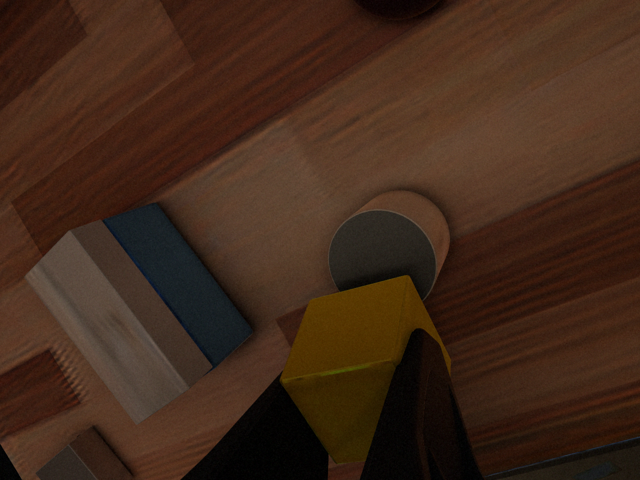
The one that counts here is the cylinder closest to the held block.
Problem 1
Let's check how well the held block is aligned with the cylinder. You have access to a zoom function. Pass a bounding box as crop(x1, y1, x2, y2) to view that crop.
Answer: crop(180, 120, 540, 480)
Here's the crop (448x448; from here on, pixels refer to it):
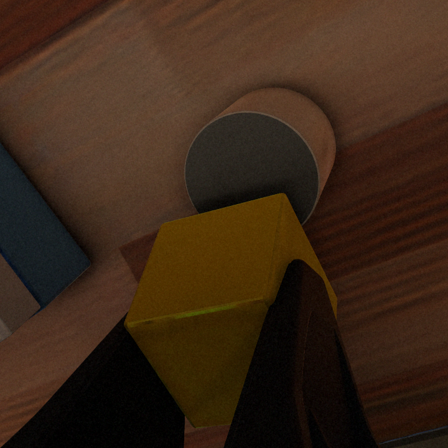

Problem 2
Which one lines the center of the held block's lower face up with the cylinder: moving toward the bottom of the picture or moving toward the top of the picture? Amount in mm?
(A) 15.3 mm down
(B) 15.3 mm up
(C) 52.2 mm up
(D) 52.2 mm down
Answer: B

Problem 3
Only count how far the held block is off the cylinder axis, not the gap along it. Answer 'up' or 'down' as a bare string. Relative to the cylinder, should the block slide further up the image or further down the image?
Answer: up

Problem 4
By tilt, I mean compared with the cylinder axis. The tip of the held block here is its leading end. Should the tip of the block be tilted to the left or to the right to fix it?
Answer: The tip should be tilted to the right.

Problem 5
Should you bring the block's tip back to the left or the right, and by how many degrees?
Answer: The right, 5°

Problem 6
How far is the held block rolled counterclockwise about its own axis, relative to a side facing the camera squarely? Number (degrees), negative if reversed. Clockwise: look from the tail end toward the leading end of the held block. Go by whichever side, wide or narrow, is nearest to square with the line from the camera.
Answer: 32

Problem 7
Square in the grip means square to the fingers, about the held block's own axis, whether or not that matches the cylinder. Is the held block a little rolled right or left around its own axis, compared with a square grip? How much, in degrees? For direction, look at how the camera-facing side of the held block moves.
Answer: 0 deg

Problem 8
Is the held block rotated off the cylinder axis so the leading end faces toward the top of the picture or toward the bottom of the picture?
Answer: Up

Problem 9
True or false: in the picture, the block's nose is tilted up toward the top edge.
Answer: True
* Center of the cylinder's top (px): (249, 179)
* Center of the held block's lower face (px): (249, 259)
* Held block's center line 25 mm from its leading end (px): (230, 352)
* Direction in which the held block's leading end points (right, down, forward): [0.22, -0.54, 0.81]
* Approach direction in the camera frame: [0.33, -0.26, 0.91]
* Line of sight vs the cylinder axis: 22 deg
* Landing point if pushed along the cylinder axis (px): (257, 245)
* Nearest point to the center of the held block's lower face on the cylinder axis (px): (240, 190)
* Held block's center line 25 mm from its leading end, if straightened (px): (217, 316)
